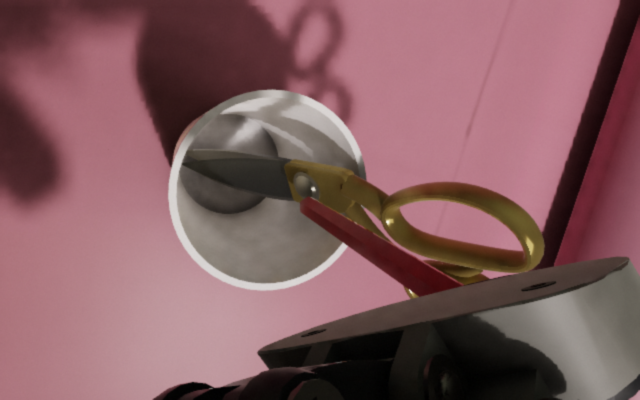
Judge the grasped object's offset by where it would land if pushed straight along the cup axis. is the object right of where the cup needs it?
yes
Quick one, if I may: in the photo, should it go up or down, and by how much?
Up, 6.6 mm
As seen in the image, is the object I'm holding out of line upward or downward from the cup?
downward
